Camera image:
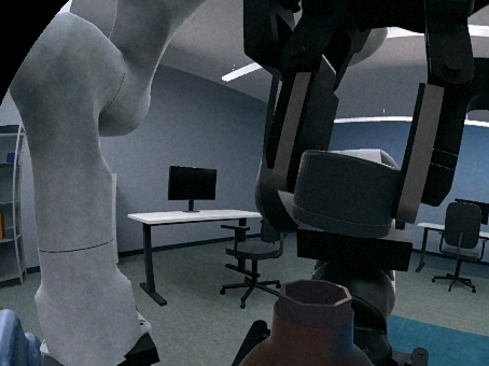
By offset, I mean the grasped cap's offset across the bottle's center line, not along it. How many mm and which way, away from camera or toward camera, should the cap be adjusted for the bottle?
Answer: 2.2 mm away from the camera.
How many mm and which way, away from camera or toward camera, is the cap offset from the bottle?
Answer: 2.2 mm toward the camera.
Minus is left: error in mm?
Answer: 6.0 mm
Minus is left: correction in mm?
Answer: -6.0 mm
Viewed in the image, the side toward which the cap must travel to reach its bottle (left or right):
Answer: Left
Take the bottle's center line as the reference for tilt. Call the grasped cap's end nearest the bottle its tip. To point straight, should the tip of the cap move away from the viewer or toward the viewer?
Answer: toward
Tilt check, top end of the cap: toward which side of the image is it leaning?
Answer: Right
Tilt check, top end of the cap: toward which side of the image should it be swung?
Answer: Left
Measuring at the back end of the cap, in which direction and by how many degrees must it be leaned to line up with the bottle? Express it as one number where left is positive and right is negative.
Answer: +7°
